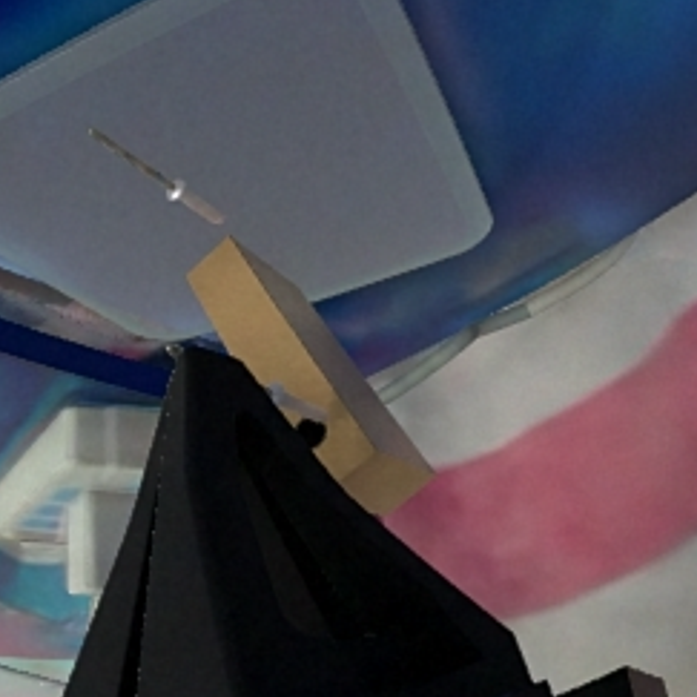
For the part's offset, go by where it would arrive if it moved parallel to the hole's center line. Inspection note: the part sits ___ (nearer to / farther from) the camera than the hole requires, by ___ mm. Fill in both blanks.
Nearer to, 3 mm

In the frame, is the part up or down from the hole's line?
It's up from the line in the frame.

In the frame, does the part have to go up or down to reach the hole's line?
It has to go down in the frame.

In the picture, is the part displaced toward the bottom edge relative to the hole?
No

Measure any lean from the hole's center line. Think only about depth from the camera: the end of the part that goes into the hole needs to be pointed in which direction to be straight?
Away from the camera

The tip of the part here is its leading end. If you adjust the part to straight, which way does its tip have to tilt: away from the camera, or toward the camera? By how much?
Away from the camera, 12 degrees
